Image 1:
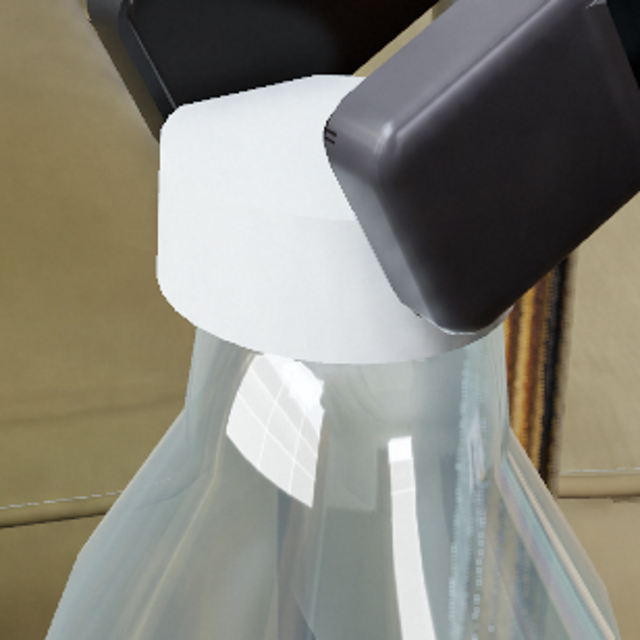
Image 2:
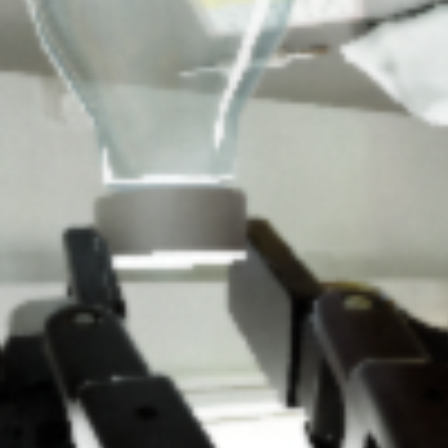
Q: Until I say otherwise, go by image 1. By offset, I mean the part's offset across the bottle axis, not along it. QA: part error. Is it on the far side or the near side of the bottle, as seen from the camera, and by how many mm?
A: Near side, 1.1 mm

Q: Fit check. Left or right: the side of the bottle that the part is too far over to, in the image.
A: Left

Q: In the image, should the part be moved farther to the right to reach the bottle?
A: Yes

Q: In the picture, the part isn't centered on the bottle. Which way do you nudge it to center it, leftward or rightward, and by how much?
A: Rightward, 1.4 mm
